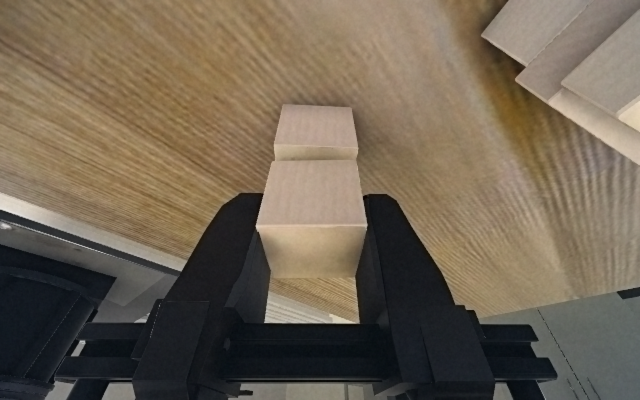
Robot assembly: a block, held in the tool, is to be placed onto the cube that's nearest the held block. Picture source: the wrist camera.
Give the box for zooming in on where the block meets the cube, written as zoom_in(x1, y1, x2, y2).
zoom_in(220, 100, 400, 280)
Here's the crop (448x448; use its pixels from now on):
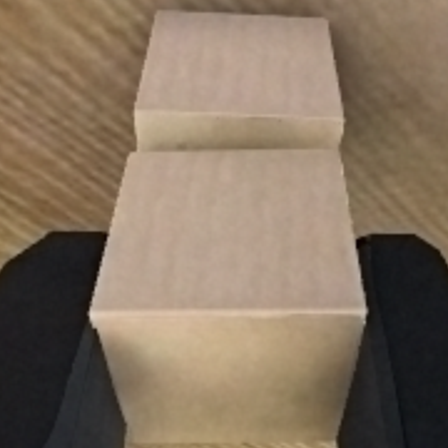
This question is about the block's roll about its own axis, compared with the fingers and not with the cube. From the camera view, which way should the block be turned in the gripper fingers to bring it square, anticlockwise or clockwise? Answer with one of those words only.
clockwise
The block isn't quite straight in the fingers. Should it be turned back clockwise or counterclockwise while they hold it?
It should be turned back clockwise, 2 degrees.
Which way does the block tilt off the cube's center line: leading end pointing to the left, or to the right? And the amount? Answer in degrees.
0°
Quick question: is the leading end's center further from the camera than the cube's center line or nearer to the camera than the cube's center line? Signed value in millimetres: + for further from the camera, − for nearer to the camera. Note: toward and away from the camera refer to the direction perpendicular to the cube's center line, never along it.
2
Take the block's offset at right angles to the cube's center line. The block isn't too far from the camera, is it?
Yes, it is.
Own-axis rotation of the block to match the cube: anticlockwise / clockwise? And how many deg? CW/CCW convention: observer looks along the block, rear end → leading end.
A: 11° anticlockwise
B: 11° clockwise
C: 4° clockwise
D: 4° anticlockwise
C
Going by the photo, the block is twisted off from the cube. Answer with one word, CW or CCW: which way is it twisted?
CCW
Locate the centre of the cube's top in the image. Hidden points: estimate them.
x=236, y=194
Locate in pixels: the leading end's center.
x=237, y=222
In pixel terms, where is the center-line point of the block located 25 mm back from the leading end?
x=234, y=360
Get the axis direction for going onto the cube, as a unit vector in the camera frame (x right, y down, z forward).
[0.01, -0.74, 0.67]
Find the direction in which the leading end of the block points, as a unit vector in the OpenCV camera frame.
[0.00, -0.73, 0.69]
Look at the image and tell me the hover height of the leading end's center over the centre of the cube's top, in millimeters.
4 mm
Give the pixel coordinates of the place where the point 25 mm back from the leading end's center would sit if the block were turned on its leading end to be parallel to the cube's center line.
x=232, y=362
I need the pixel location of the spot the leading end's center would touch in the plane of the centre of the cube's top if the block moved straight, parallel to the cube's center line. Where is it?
x=237, y=203
